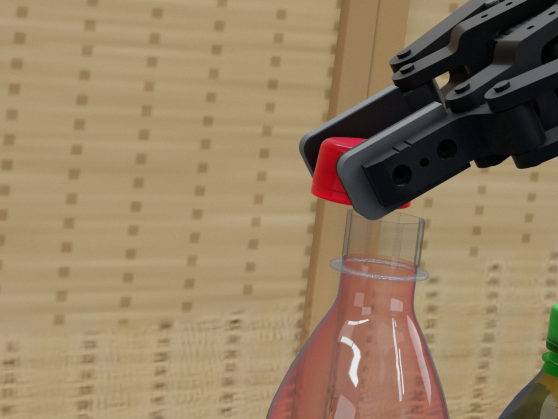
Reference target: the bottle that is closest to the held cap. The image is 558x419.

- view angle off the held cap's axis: 81 degrees
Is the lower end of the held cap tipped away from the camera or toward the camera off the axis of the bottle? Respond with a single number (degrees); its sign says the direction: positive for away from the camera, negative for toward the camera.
1
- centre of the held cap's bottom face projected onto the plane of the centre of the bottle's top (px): (358, 214)
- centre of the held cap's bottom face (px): (360, 199)
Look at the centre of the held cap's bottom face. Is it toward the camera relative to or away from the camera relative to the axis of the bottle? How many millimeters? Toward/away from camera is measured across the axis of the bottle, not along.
3 mm toward
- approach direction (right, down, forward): [-0.11, 0.98, 0.15]
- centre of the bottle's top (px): (385, 216)
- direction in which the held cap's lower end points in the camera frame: [-0.13, 0.98, 0.16]
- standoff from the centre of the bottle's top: 5 mm
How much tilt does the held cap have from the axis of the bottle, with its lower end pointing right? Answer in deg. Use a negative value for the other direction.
-1
